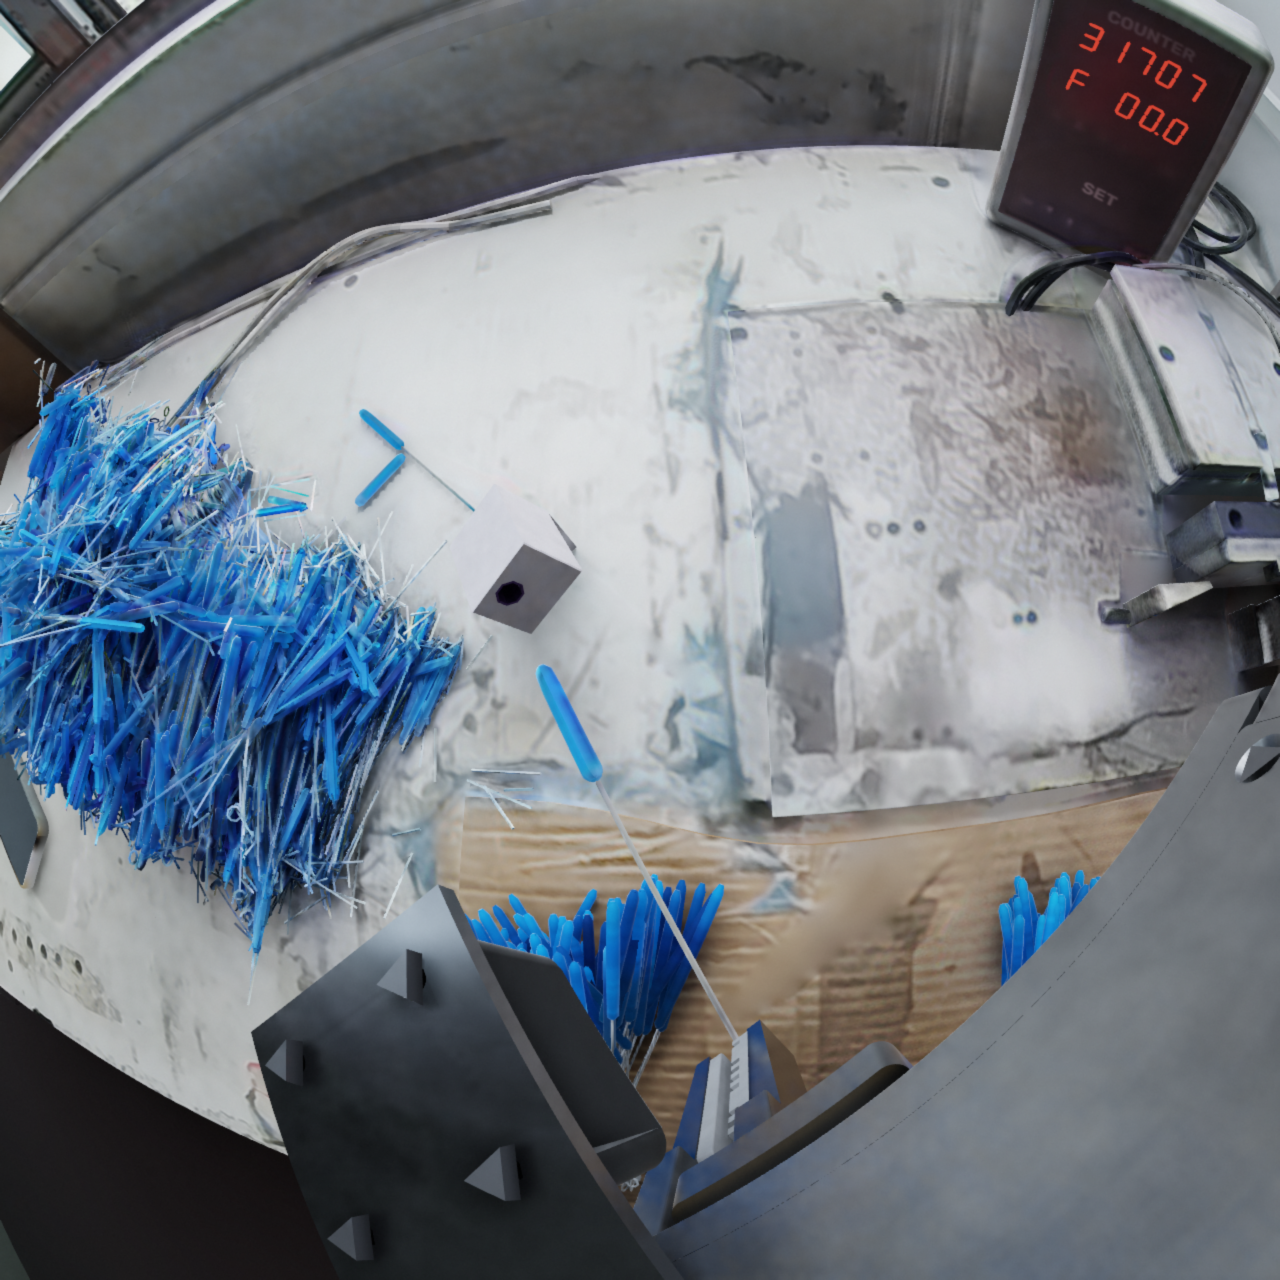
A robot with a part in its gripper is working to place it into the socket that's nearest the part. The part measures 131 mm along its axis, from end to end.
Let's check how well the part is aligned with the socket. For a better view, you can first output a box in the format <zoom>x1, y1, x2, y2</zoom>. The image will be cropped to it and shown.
<zoom>450, 550, 660, 760</zoom>
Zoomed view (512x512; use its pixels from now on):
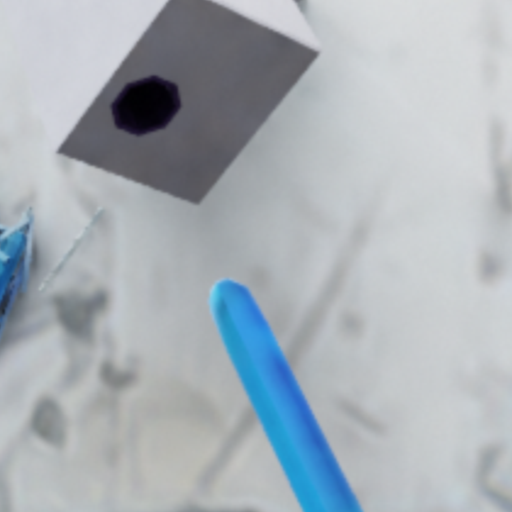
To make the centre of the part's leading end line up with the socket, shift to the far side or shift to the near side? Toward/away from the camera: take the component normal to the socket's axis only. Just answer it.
Near side
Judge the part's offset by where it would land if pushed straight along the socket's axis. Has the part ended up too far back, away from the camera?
Yes
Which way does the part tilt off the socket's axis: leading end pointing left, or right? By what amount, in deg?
Left, 1.0°
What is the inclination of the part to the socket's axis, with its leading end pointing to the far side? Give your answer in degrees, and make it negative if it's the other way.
-0.4
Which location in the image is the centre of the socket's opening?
(146, 106)
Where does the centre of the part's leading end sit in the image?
(222, 286)
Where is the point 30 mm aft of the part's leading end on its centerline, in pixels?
(308, 463)
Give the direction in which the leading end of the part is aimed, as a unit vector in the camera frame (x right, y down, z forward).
[-0.42, -0.65, 0.63]
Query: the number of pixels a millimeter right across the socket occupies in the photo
7.3
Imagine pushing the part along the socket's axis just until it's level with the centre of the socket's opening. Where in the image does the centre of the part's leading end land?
(159, 142)
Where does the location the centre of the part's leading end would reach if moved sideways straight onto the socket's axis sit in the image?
(209, 249)
